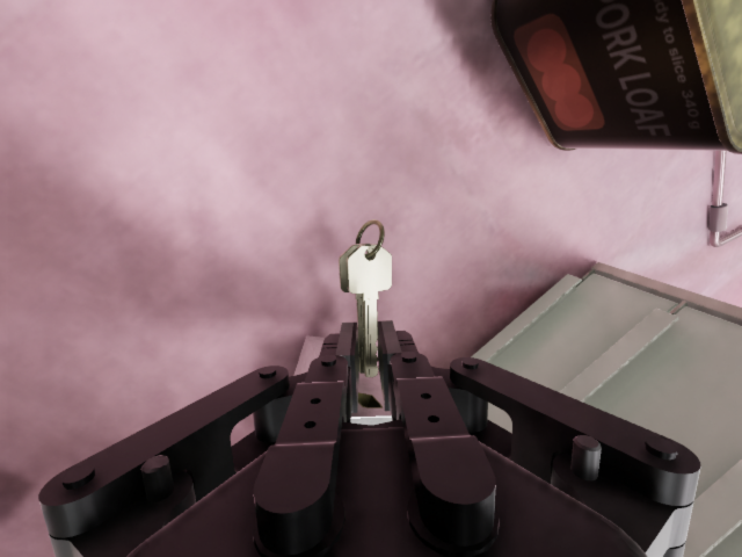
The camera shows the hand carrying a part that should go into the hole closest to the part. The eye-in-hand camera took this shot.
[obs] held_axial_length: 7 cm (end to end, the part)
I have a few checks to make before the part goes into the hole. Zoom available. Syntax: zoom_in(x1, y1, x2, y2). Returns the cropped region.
zoom_in(310, 280, 440, 410)
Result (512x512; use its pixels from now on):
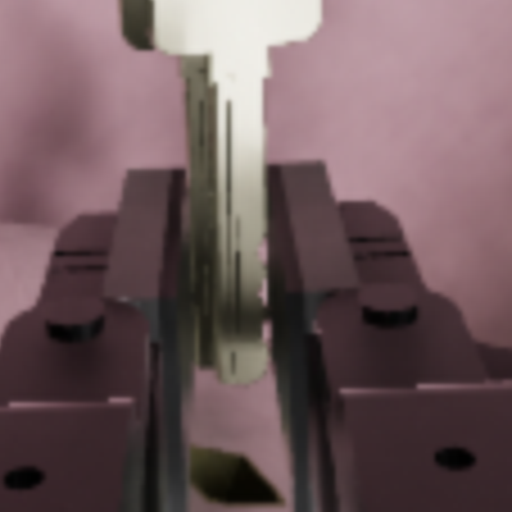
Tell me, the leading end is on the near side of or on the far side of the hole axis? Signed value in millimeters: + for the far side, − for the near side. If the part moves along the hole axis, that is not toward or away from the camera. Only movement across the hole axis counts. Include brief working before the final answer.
Leading end at [230, 376], hole at [222, 474]
Gap along the axis ≈ 4.3 mm
Pushed straight in, it lands at [218, 408]
Its miss has a component of 59.6 px to the far side
Scale that way ≈ 4.58 px/mm
Offset = 59.6 / 4.58 = 13.0 mm
Answer: 13.0
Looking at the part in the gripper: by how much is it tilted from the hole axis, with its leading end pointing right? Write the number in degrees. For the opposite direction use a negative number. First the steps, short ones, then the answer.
Leading end at [230, 376]
30 mm back along its center line: [223, 130]
If it were straight, that would be at [315, 143]
The difference has a component of 90.5 px left
At about 8.94 px/mm, that's 90.5 / 8.94 = 10.1 mm
Its back end leans asin(10.1 / 30) = 20° that way, so its leading end points right
Answer: 20
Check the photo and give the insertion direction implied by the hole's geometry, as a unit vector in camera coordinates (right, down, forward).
[-0.32, 0.92, 0.22]
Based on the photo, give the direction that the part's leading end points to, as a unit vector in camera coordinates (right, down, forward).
[0.02, 0.97, 0.23]
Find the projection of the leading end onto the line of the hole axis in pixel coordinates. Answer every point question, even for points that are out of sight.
[235, 440]
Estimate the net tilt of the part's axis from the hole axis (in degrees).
20 deg
